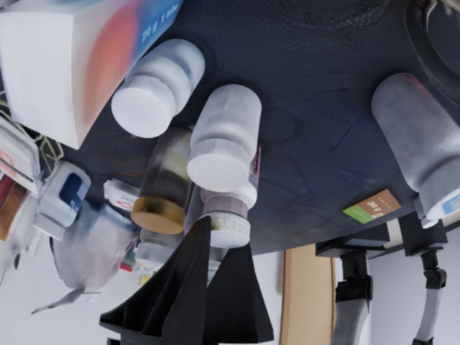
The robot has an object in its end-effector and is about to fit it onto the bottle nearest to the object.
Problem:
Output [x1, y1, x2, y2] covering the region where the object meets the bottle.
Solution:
[160, 170, 260, 270]
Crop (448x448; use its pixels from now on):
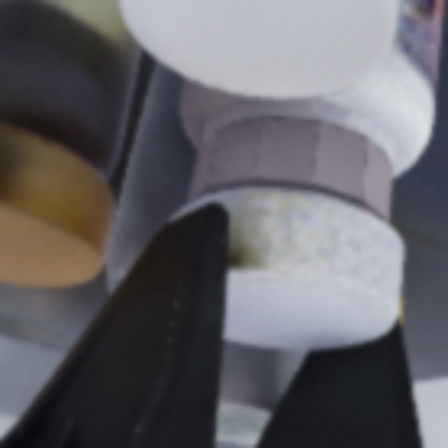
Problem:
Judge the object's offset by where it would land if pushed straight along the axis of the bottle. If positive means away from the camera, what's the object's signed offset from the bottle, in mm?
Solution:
+2 mm
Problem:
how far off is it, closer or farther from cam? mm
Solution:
farther, 2 mm
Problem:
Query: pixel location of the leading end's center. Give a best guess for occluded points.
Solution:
(288, 235)
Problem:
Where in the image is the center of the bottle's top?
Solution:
(288, 224)
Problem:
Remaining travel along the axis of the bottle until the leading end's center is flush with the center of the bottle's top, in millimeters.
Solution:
1 mm
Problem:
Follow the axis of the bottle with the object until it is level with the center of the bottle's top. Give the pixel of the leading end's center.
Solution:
(289, 229)
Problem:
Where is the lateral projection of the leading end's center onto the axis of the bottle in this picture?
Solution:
(288, 230)
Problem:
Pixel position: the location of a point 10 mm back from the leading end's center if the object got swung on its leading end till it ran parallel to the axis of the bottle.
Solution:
(280, 294)
